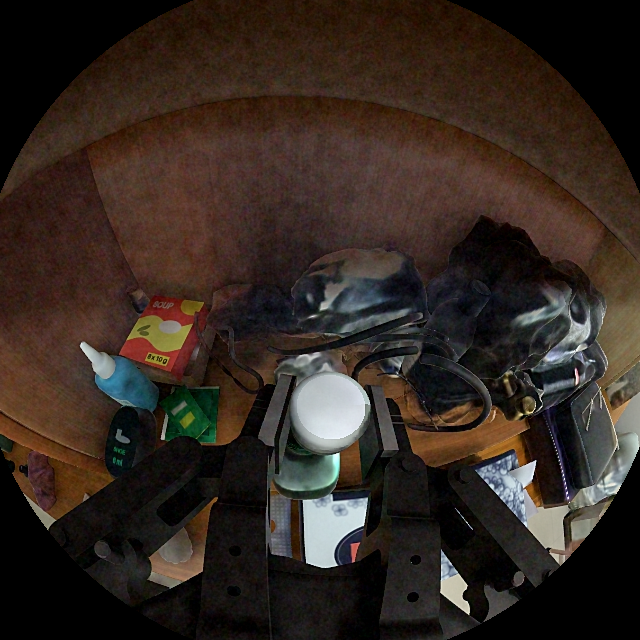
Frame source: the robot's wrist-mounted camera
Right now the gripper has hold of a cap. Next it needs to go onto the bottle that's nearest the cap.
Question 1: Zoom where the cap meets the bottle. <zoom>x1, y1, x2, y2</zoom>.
<zoom>230, 350, 390, 510</zoom>
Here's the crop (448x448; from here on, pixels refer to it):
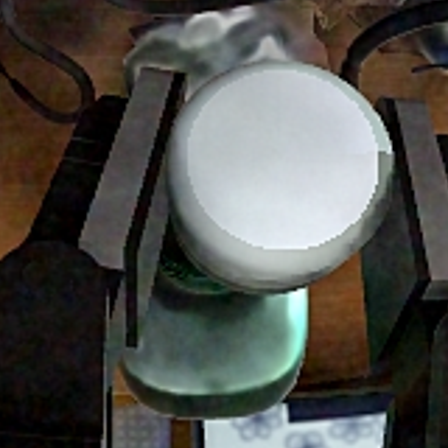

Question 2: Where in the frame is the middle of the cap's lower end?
(265, 202)

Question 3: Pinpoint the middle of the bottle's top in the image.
(208, 215)

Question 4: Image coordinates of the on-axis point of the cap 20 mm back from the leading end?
(280, 165)

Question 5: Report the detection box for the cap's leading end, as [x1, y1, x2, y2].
[168, 114, 359, 295]

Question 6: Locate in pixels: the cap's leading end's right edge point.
(360, 201)

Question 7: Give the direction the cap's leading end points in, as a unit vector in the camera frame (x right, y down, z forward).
[-0.08, 0.63, 0.77]

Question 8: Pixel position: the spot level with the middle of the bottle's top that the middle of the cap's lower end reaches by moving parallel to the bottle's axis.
(261, 214)

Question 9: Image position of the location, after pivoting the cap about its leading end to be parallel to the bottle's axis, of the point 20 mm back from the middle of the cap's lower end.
(278, 165)
